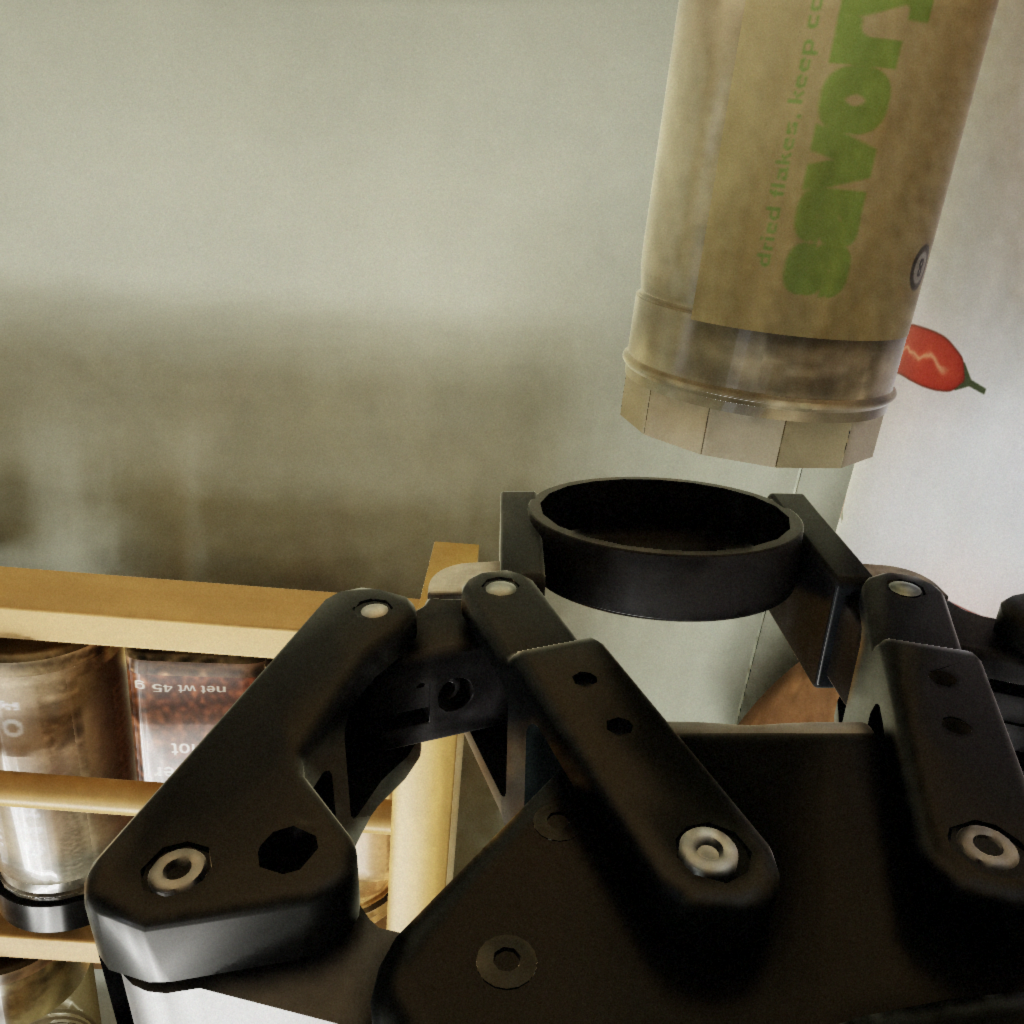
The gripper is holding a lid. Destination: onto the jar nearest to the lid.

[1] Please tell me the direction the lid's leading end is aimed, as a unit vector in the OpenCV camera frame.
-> [0.02, -0.96, -0.29]
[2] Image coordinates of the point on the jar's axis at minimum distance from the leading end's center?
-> [725, 515]
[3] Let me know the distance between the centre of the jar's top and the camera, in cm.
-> 15.7 cm
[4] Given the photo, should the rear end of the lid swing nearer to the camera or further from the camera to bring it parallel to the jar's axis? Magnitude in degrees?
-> Further, 5°
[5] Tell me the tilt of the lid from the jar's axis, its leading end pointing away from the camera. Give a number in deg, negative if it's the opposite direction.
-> 5
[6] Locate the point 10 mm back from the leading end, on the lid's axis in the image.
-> [658, 560]
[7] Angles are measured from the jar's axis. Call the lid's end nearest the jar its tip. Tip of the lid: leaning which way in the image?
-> Left
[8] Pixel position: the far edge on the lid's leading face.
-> [673, 478]
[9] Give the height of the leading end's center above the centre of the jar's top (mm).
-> 17 mm
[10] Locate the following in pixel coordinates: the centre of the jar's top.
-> [743, 426]
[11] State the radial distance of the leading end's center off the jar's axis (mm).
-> 12 mm
